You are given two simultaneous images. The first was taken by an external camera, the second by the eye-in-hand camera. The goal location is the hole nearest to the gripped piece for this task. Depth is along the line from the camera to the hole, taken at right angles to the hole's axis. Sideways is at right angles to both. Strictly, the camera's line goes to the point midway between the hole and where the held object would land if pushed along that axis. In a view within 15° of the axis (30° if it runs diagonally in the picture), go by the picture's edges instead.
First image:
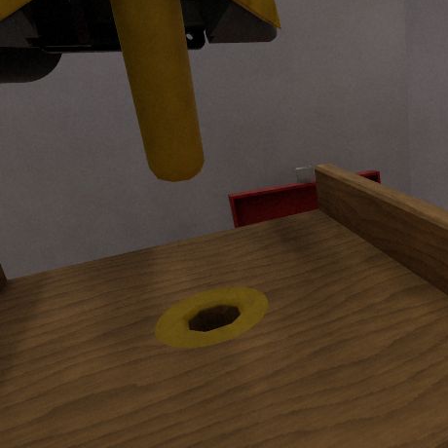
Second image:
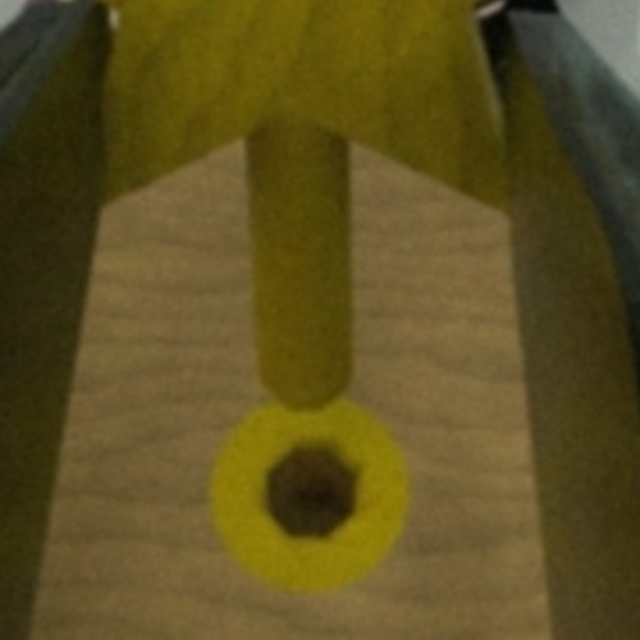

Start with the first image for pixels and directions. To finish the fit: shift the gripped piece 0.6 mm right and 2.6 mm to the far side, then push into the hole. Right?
Not yet. That move goes the wrong way. Swing the gripped piece's rear end 15° to the far side, pivoting on its leading end. Move the gripped piece 0.6 mm right and 2.6 mm to the near side. Then guide it straight in.
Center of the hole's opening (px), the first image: (213, 313)
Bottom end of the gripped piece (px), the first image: (178, 173)
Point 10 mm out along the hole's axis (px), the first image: (204, 273)
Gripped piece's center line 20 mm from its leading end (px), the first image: (159, 72)
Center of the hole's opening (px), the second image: (309, 488)
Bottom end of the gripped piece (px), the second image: (306, 383)
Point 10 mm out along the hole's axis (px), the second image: (308, 451)
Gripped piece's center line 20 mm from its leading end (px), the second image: (301, 242)
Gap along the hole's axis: 31.9 mm
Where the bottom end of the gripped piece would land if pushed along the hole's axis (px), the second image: (312, 510)
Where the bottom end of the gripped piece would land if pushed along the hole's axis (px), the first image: (209, 309)
